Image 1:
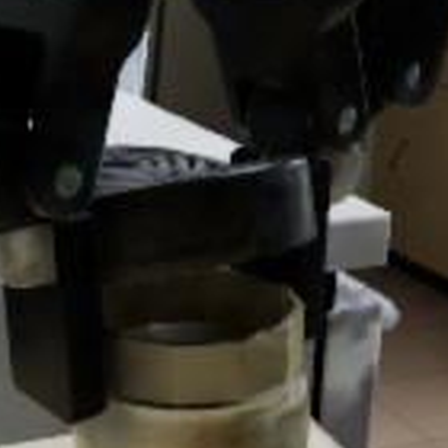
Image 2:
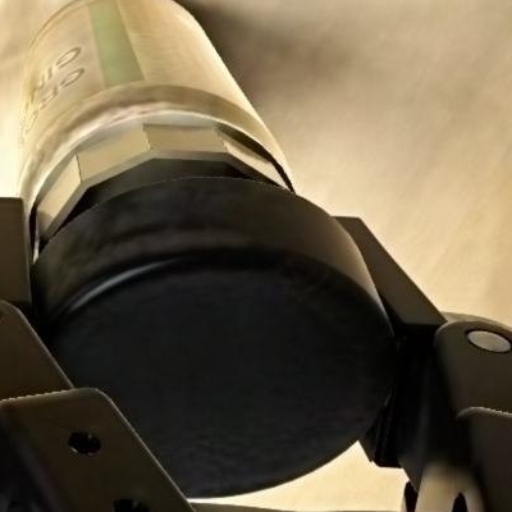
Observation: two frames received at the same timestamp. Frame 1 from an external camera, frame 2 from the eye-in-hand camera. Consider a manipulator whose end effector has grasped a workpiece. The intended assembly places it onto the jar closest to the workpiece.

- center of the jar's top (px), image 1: [189, 302]
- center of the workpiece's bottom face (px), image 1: [185, 262]
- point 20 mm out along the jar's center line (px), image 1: [189, 197]
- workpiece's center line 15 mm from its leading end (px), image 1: [171, 180]
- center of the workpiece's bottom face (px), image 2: [191, 306]
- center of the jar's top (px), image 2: [174, 280]
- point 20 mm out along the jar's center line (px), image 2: [198, 354]
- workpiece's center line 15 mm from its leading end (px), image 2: [208, 389]
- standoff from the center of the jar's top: 8.0 mm
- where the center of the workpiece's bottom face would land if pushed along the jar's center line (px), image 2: [181, 279]
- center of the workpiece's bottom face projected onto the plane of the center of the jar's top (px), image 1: [185, 303]
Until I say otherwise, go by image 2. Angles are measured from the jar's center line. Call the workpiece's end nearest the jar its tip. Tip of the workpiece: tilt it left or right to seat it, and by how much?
Left by 5°
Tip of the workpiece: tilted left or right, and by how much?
Right by 5°
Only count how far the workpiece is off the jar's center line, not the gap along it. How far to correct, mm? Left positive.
1.1 mm
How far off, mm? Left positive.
-1.1 mm
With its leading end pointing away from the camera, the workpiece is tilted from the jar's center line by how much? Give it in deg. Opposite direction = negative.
-14
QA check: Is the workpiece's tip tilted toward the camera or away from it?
The tip is tilted 14° toward the camera.
